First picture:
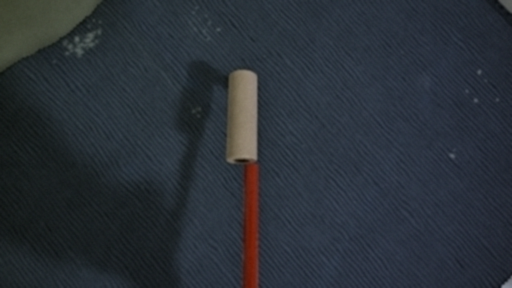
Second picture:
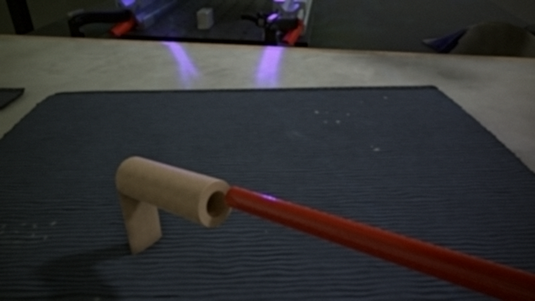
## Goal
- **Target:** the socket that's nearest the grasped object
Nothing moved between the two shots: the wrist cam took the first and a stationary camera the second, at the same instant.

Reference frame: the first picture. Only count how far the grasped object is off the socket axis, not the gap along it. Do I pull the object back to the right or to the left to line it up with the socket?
left
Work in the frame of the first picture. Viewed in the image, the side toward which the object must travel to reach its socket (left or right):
Left
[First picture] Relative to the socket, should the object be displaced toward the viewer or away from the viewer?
Away from the viewer
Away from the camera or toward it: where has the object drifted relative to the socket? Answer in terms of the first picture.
Toward it
